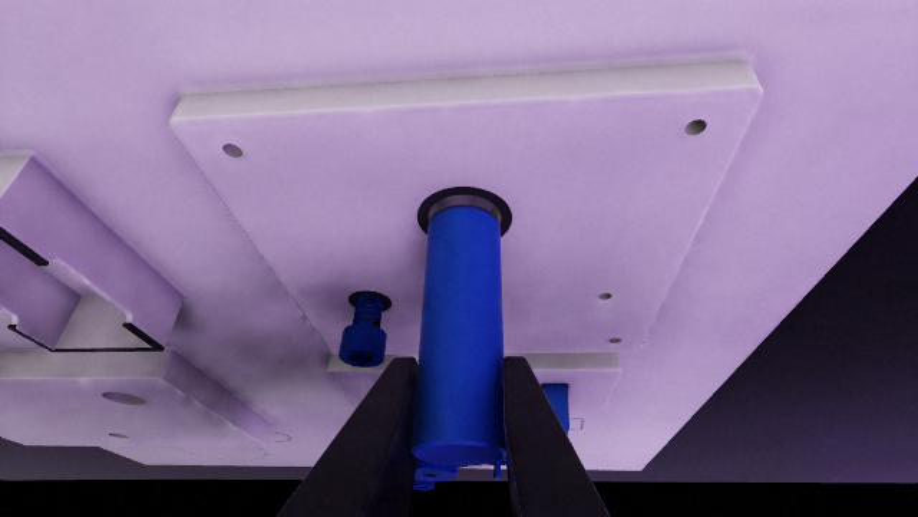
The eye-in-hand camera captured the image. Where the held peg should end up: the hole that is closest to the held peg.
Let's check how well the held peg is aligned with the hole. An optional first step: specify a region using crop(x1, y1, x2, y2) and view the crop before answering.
crop(240, 90, 610, 460)
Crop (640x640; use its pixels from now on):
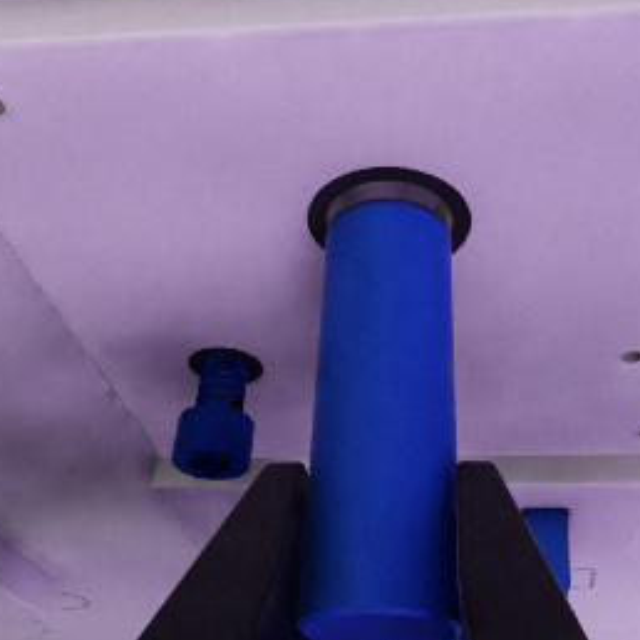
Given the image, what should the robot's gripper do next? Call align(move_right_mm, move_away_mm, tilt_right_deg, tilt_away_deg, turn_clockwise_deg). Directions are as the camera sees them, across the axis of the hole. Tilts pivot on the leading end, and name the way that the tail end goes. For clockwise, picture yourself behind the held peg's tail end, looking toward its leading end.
align(0.0, 2.8, 0, 0, 0)
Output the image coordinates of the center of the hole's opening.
[389, 223]
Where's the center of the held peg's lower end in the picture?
[388, 235]
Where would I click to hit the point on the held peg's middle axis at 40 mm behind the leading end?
[381, 540]
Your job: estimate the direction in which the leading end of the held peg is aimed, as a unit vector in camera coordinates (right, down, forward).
[0.02, -0.82, 0.57]
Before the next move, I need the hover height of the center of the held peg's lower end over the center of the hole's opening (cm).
0.43 cm
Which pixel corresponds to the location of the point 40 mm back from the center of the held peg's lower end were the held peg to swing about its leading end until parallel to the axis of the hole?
[379, 539]
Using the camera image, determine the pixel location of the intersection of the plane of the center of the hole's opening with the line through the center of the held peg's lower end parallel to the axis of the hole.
[389, 210]
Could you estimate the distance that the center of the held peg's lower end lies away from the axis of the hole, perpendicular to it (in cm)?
0.28 cm
